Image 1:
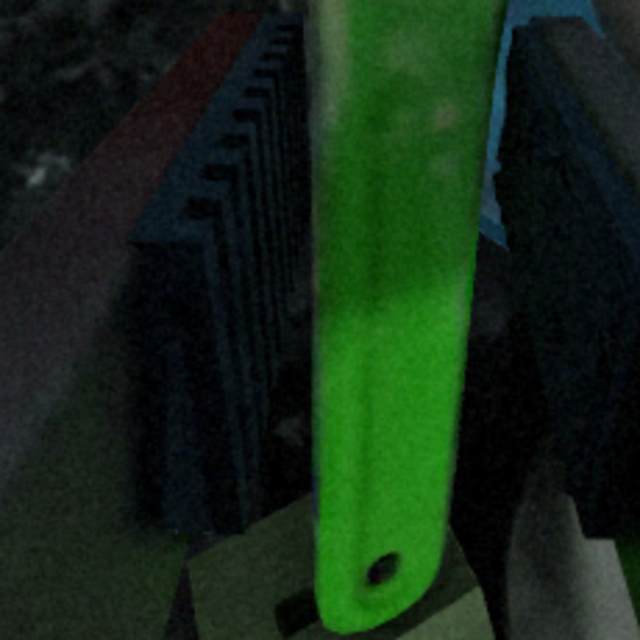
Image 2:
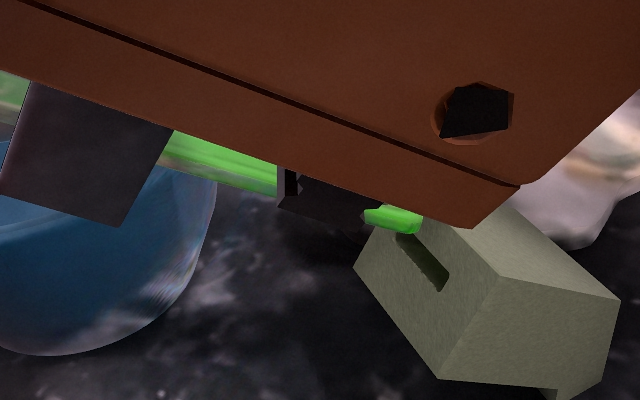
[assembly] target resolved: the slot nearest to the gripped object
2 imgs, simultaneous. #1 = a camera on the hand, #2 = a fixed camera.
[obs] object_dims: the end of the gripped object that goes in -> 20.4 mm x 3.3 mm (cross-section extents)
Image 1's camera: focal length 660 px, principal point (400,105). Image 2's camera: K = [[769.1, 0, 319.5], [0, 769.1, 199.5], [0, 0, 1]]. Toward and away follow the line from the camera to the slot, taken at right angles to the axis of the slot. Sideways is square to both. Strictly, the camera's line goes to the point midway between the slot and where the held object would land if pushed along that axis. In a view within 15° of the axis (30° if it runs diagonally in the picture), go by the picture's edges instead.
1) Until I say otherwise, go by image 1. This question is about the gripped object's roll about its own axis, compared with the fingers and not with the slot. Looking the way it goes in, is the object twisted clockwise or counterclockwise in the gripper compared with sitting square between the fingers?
It's twisted counterclockwise in the gripper.

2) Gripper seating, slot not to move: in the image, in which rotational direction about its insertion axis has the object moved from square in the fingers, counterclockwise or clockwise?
Counterclockwise

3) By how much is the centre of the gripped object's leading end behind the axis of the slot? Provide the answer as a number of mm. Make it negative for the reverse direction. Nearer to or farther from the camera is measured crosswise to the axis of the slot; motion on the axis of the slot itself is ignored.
-8.2

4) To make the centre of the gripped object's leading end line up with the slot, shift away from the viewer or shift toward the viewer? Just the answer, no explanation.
away

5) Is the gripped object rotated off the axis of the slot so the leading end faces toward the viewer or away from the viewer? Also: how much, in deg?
toward, 3.2°

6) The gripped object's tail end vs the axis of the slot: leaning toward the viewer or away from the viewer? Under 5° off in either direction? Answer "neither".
neither

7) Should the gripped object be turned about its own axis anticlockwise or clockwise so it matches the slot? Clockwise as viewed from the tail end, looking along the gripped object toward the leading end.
clockwise

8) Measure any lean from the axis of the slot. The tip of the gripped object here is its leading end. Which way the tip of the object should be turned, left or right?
It should be turned to the right.

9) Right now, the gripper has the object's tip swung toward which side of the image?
Left

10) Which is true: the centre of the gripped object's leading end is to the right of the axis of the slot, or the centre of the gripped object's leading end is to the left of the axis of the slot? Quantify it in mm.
right, 3.0 mm

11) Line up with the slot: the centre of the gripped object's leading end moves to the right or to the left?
left
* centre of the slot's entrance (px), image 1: (343,583)
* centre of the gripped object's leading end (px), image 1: (380,613)
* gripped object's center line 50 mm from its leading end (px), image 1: (395,333)
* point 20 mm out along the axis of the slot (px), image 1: (310,516)
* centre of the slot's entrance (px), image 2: (419,255)
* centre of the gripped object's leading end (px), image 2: (418,216)
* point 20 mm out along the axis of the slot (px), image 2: (352,241)
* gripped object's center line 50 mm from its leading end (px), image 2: (210,156)
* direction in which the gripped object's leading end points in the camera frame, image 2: [0.92, 0.26, 0.29]
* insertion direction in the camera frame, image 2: [0.80, 0.19, 0.57]
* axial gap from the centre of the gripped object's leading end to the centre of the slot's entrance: 2.8 mm
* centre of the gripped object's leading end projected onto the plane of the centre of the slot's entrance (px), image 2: (427,219)
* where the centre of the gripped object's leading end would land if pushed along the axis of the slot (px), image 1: (384,622)
